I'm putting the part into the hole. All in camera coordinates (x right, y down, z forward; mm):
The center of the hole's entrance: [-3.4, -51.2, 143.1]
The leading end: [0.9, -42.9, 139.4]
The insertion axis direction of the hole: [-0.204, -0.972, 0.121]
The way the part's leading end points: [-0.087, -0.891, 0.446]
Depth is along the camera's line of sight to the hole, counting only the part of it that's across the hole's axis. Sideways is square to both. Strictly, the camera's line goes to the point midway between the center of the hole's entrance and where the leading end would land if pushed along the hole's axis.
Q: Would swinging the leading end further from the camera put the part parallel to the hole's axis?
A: no
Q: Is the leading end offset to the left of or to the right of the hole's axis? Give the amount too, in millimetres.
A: right, 2.7 mm
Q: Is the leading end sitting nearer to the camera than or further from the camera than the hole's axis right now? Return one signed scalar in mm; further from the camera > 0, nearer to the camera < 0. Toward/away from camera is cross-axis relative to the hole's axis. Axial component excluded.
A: -2.5
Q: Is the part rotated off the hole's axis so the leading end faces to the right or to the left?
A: right
